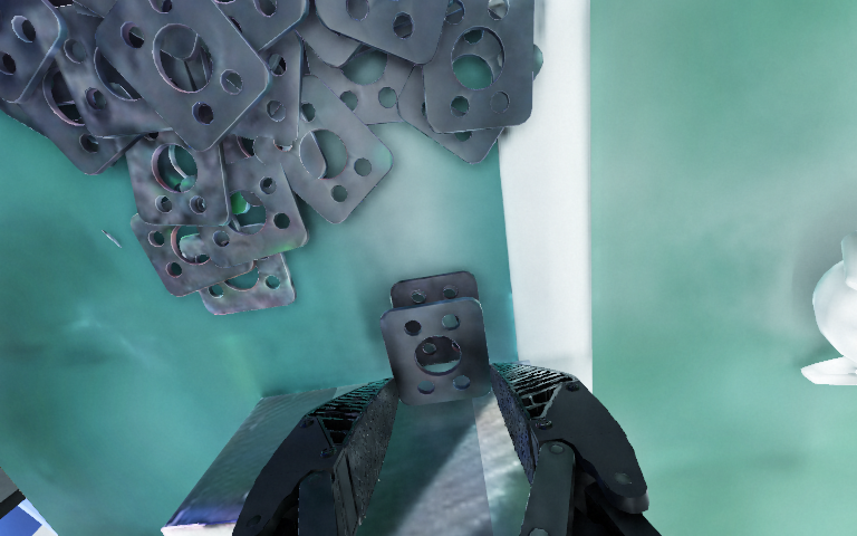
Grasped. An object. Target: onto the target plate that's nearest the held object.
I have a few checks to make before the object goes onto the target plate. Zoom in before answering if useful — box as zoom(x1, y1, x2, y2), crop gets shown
zoom(320, 230, 540, 450)
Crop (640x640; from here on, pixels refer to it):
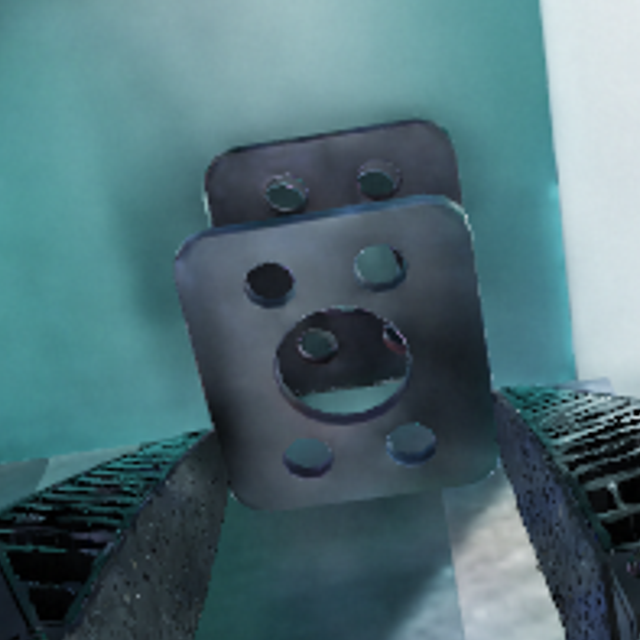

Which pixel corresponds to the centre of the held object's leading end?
[342, 358]

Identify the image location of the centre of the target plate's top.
[346, 267]

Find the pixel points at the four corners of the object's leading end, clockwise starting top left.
[166, 235], [464, 187], [503, 470], [236, 507]

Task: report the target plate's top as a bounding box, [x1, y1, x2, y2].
[194, 115, 487, 401]

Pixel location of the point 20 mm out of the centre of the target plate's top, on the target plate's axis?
[347, 319]

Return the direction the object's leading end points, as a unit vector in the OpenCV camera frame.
[0.02, -0.31, 0.95]

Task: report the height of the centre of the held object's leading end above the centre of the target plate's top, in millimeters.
27.9 mm

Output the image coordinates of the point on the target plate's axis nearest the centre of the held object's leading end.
[348, 343]

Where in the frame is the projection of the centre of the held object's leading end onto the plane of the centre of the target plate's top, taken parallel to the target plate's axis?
[341, 280]

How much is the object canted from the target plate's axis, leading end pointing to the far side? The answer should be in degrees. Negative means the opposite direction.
0.5

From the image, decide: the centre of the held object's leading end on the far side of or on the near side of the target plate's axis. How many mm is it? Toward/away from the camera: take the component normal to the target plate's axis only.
Far side, 3.1 mm

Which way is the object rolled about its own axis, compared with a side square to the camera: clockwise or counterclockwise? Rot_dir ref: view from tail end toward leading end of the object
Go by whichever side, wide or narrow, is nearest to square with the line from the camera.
Counterclockwise

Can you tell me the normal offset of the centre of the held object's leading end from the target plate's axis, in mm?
3.3 mm
